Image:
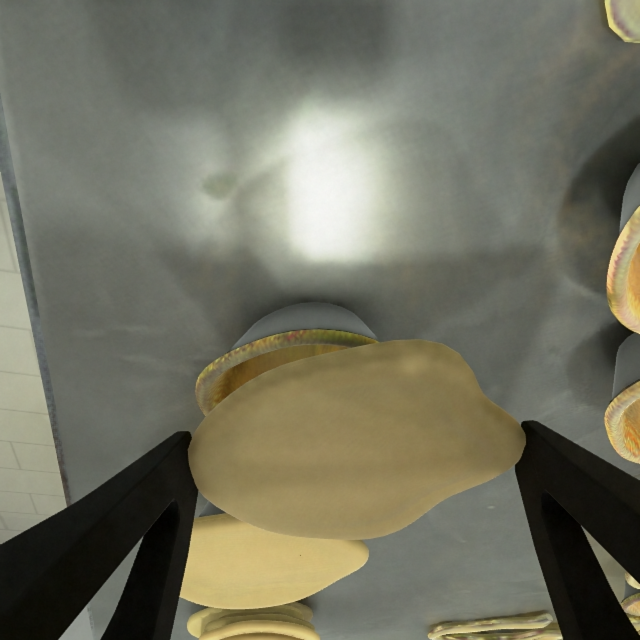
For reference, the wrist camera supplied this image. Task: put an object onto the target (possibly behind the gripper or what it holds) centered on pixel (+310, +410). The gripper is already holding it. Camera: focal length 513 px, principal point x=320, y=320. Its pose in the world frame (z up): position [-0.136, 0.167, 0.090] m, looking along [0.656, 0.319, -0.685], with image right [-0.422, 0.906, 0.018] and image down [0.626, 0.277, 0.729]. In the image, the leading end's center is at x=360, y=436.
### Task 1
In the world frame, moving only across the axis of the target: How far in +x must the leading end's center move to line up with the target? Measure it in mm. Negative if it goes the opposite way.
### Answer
+9.7
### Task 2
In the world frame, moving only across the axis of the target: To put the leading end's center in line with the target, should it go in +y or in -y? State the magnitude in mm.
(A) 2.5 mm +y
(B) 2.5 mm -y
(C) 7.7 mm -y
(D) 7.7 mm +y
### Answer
C
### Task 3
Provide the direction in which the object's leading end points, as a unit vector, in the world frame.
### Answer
[0.01, 0.03, -1.00]
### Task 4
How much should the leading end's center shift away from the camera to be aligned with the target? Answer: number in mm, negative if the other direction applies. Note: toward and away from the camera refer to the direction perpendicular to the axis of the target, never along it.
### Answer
+5.1
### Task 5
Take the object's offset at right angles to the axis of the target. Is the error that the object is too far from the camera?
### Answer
No
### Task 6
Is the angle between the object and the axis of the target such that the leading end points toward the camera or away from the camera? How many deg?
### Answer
away, 1°
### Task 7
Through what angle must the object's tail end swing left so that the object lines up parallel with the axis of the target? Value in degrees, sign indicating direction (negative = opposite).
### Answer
-1
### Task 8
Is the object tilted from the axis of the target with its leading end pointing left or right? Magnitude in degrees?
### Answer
right, 1°
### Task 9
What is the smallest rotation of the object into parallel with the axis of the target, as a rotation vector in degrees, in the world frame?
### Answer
[-2, 1, 0]
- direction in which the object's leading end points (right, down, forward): [0.00, -0.72, 0.70]
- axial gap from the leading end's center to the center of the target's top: 10.5 mm
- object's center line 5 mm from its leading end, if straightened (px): x=362, y=457
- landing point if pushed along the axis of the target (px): x=357, y=396
